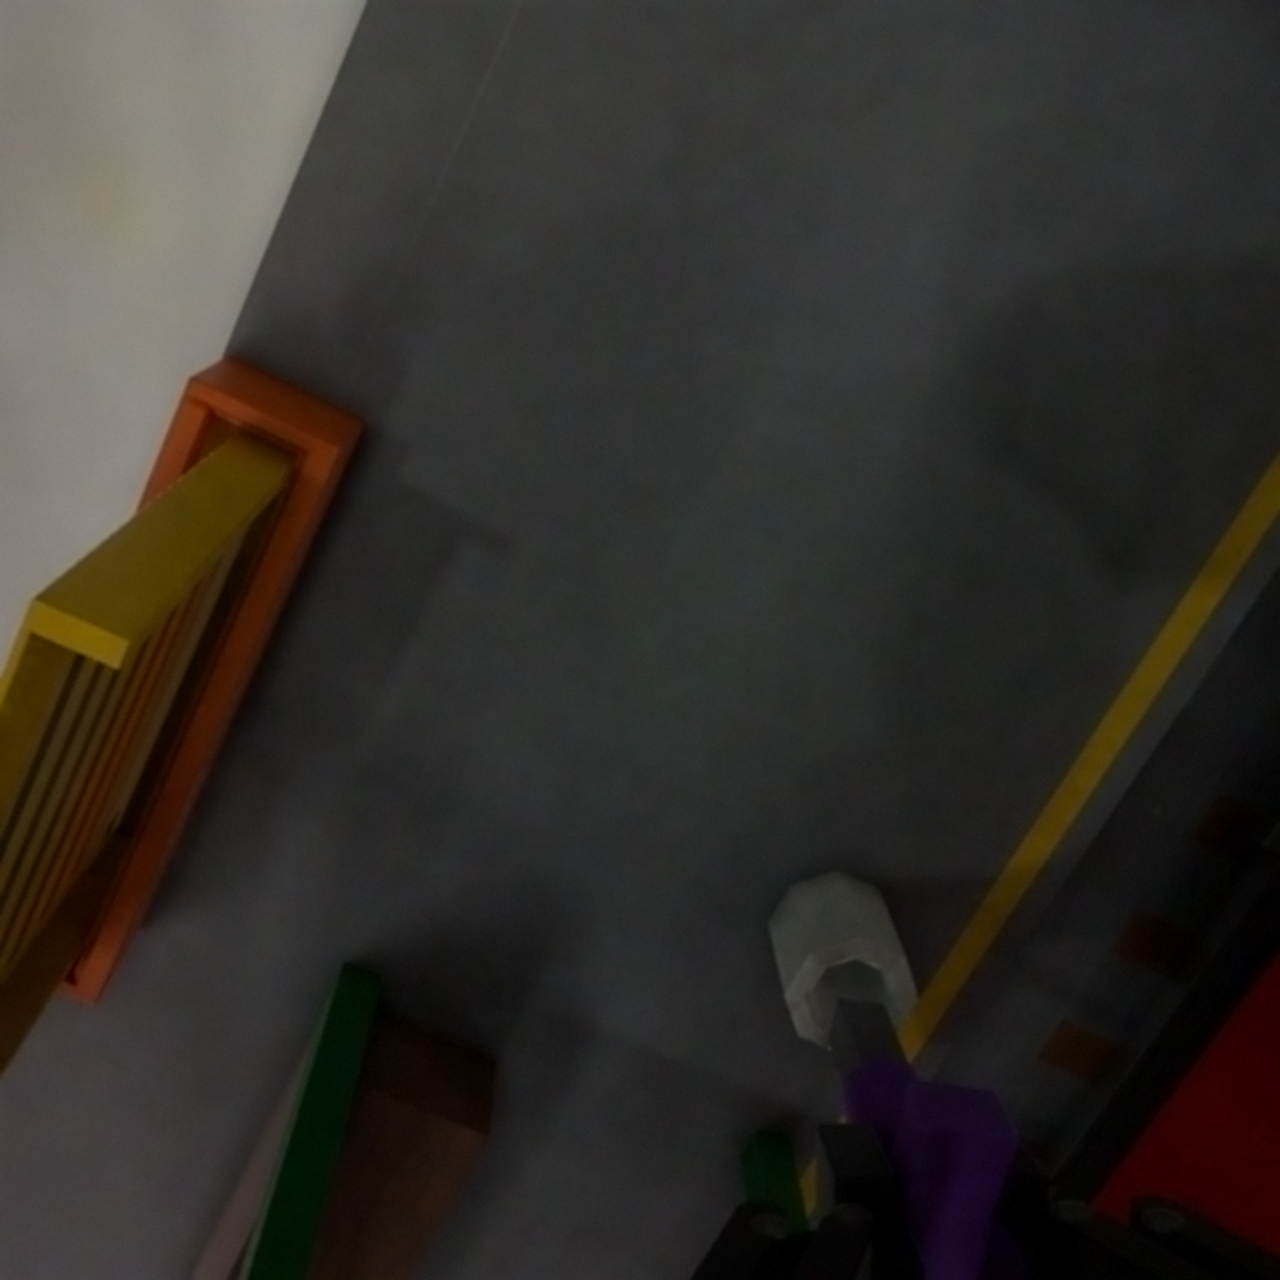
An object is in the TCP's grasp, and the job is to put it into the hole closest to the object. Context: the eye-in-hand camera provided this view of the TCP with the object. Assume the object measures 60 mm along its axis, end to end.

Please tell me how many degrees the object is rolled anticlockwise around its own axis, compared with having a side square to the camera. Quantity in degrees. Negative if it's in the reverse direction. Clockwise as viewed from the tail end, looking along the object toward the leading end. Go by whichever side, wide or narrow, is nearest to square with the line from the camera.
-30
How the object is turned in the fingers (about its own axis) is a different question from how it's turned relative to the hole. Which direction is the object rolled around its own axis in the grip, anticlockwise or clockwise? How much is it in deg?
clockwise, 10°
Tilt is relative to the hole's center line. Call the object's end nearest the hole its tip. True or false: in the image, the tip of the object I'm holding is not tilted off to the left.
False
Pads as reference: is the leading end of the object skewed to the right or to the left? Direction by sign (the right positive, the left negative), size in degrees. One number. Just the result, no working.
0
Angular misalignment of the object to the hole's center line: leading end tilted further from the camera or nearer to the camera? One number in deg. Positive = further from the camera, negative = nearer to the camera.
+6
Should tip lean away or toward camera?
toward
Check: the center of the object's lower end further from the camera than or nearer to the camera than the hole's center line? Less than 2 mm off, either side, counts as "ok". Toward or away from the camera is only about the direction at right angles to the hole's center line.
nearer
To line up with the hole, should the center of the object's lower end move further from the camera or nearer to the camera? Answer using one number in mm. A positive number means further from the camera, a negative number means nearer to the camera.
+4.7
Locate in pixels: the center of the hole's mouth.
[852, 998]
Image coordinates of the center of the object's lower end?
[853, 1013]
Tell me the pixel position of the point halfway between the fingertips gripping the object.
[908, 1190]
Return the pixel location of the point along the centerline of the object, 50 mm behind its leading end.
[922, 1203]
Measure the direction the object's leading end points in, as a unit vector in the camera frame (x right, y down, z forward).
[-0.03, -0.23, 0.97]
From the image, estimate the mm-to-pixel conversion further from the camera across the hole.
4.9
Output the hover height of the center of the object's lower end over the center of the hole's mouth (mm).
10.8 mm
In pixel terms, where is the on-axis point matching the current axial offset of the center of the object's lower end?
[863, 1035]
